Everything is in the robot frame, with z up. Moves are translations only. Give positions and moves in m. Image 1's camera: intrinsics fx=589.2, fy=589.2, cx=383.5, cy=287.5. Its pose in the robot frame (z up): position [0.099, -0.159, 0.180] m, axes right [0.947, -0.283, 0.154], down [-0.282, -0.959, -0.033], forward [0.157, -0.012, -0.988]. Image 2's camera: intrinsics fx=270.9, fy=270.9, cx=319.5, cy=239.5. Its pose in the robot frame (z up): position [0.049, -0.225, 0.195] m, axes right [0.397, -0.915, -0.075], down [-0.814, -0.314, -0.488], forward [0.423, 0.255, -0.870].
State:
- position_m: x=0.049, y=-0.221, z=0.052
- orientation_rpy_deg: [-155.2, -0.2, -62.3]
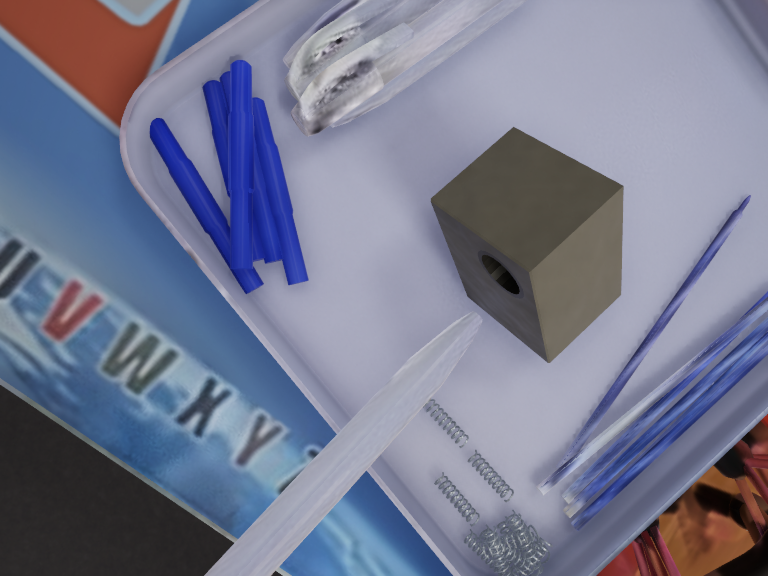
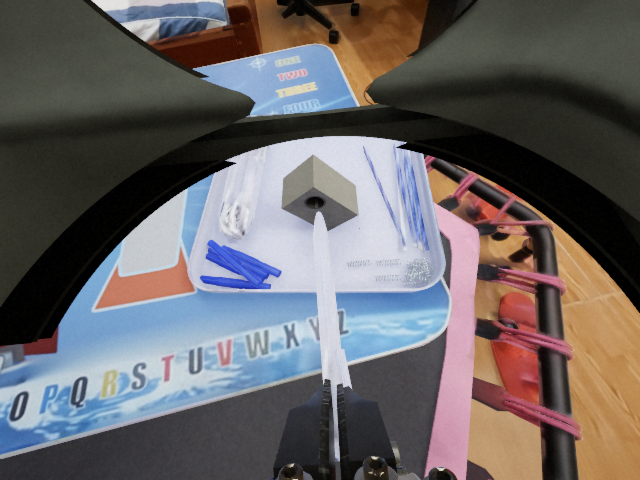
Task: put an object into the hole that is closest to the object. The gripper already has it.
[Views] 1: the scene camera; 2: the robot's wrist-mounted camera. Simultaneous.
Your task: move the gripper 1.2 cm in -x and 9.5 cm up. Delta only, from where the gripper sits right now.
x=-0.012, y=0.000, z=0.095
